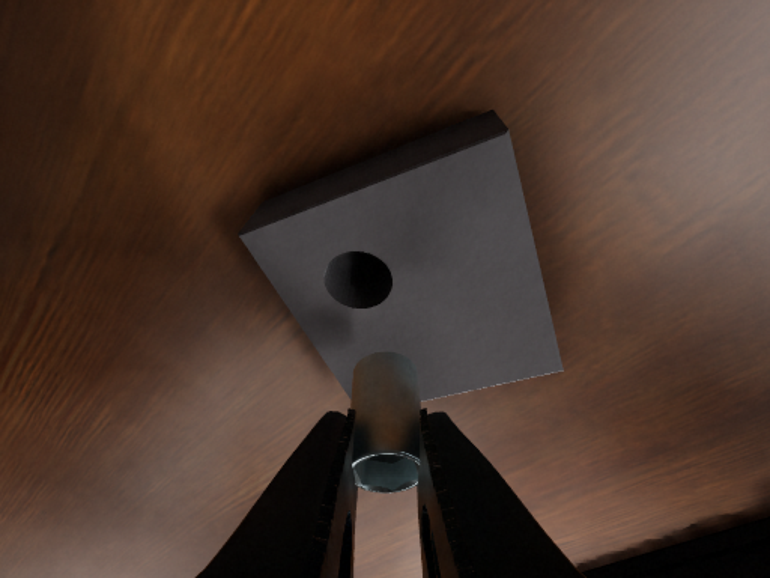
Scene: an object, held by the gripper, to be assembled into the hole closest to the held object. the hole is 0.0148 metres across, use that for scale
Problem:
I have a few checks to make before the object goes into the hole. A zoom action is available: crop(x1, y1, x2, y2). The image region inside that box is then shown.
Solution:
crop(220, 260, 530, 570)
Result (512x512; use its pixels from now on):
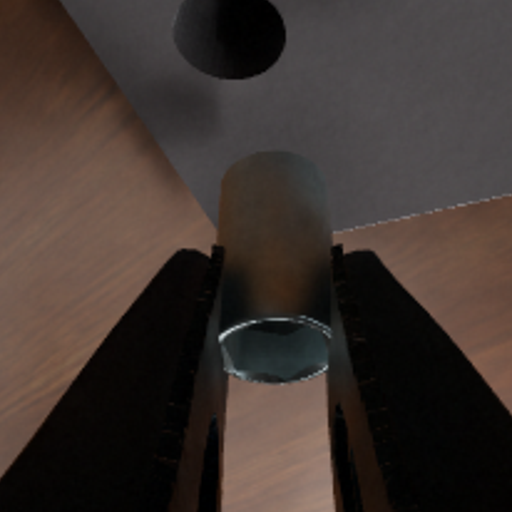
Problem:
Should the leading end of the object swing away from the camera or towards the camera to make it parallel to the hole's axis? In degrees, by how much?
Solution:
0°
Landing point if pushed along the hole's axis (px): (280, 96)
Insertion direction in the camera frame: [0.06, -0.58, 0.82]
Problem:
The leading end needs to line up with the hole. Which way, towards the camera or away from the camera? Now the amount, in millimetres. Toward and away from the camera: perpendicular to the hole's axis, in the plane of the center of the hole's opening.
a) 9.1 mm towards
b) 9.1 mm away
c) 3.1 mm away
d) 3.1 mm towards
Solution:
a
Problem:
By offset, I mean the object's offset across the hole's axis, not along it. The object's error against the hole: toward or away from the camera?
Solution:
Away
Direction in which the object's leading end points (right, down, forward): [-0.01, -0.59, 0.81]
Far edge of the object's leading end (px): (267, 219)
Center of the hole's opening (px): (229, 34)
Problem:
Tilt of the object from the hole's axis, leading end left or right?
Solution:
Left
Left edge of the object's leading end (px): (221, 181)
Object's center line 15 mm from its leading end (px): (275, 300)
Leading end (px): (273, 185)
